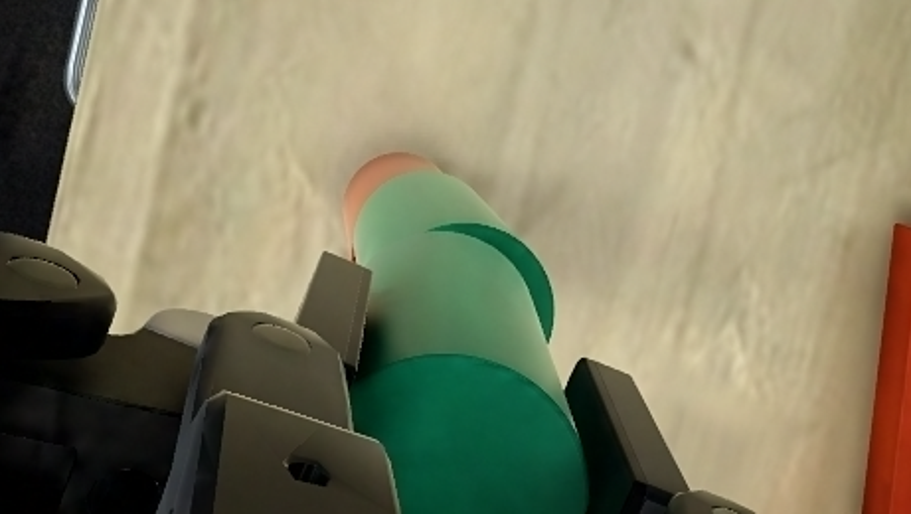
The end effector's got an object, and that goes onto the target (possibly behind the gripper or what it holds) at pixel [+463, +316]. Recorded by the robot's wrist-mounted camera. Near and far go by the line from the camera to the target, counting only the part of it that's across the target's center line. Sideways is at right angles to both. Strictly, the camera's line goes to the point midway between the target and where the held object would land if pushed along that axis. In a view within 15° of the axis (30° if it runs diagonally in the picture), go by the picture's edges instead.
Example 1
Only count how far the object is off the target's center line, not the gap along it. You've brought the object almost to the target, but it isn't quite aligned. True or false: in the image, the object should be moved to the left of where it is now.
False
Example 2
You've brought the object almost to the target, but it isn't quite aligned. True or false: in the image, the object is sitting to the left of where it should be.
True
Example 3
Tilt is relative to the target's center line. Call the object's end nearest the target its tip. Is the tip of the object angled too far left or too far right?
Too far right
